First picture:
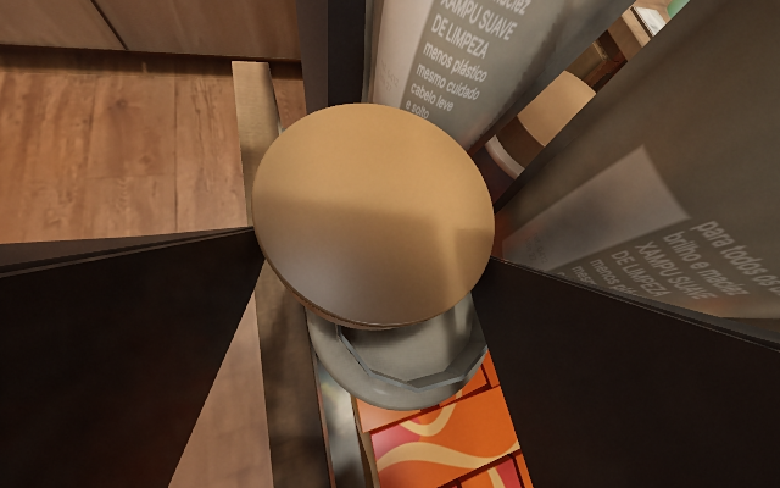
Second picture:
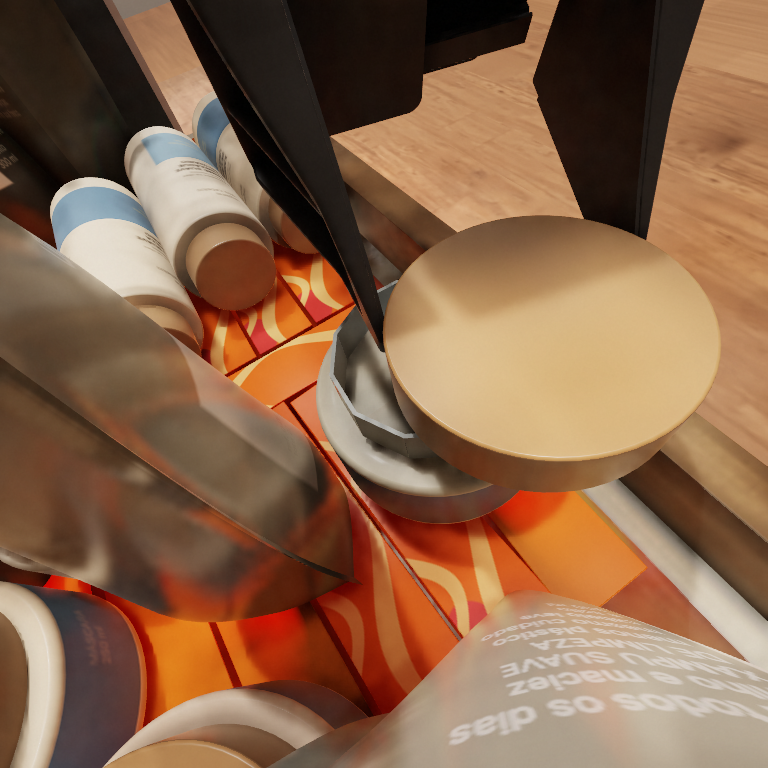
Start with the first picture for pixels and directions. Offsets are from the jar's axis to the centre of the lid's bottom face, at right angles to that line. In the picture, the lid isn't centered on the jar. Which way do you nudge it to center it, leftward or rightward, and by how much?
Rightward, 20.6 mm
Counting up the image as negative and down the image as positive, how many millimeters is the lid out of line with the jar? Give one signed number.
-24.5 mm
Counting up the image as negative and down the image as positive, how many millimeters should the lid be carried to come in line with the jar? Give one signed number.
+24.5 mm
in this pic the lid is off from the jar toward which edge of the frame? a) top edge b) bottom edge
a
